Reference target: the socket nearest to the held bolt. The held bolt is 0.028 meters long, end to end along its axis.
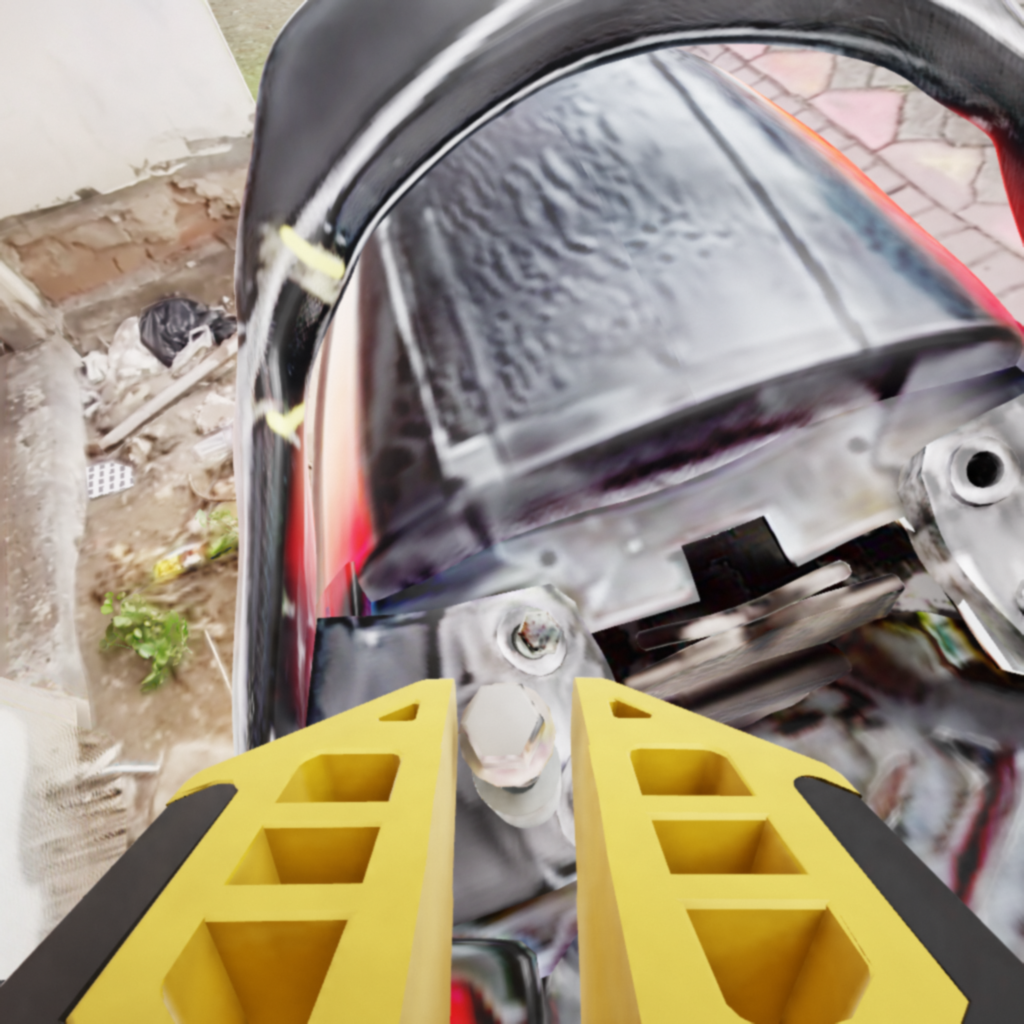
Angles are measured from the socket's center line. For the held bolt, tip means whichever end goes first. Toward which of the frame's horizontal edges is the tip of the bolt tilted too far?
Toward the bottom edge
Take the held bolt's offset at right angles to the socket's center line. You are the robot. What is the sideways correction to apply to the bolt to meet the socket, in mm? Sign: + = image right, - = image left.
-1 mm
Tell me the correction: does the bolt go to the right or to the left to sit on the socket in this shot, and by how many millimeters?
To the left, 1 millimeter
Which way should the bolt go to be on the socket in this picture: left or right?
left
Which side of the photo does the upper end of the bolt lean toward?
The left.
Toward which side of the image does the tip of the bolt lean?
Right
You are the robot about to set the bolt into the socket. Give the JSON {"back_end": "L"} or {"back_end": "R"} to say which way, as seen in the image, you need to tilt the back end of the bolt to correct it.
{"back_end": "R"}
